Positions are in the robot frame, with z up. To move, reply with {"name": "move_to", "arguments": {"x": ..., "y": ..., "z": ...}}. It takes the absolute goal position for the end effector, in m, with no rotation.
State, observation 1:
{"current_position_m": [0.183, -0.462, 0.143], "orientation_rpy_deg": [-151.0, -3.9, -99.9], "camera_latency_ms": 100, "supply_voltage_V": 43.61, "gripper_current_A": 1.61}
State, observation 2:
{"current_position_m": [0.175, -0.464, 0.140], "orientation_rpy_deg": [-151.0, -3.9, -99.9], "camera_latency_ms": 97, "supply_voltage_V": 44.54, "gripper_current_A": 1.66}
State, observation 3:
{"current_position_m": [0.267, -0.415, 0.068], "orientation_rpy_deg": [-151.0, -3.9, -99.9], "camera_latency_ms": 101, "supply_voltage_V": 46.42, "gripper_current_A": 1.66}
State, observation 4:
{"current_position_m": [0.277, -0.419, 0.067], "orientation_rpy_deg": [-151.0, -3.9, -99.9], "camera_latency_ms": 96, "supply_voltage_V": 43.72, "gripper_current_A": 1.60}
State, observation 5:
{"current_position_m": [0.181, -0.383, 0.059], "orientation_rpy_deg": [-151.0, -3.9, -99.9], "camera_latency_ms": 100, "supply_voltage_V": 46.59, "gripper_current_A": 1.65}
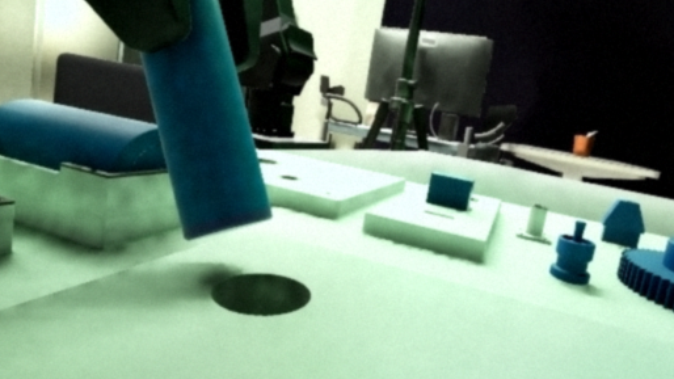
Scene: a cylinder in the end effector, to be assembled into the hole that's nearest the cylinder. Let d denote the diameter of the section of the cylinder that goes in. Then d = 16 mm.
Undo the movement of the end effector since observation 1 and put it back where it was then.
{"name": "move_to", "arguments": {"x": 0.183, "y": -0.462, "z": 0.143}}
